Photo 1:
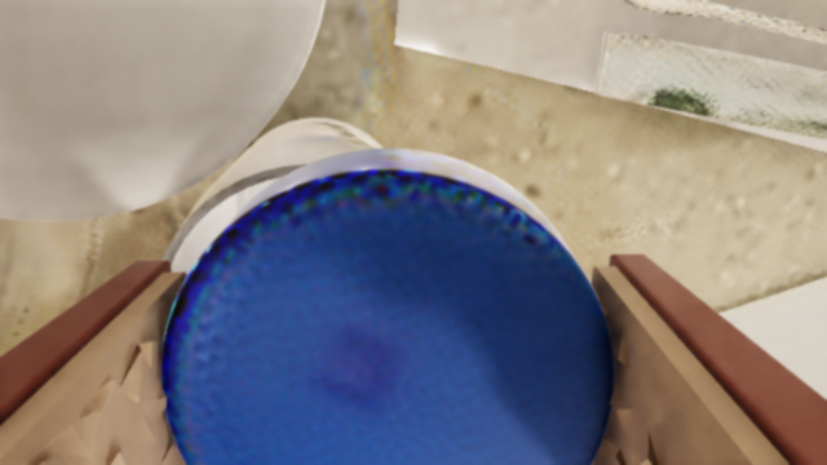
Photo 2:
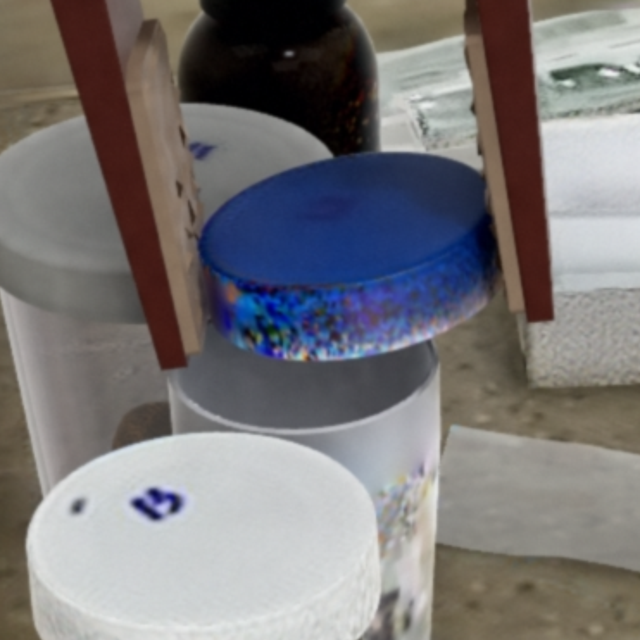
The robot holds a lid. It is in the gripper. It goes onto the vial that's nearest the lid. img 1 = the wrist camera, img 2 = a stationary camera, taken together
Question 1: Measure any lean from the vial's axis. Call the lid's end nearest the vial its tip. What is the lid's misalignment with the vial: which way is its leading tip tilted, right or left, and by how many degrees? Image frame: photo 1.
Right, 7.4 degrees
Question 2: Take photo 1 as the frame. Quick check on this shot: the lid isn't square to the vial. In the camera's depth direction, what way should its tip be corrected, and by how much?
Toward the camera, 2.4°
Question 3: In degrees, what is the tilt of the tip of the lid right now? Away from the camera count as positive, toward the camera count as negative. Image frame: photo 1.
+2.4°
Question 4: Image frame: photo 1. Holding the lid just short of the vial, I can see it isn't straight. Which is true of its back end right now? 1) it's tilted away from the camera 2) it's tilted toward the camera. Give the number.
2
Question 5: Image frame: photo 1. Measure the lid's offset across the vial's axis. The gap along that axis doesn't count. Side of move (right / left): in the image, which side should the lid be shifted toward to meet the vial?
Left
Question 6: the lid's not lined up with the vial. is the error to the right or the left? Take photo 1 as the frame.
to the right
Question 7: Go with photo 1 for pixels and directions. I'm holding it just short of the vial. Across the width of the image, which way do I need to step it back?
To the left.
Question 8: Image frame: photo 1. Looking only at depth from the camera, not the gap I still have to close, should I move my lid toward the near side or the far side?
Toward the far side.
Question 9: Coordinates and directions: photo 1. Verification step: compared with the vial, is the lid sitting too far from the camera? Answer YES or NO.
NO
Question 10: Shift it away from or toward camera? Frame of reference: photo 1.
Away
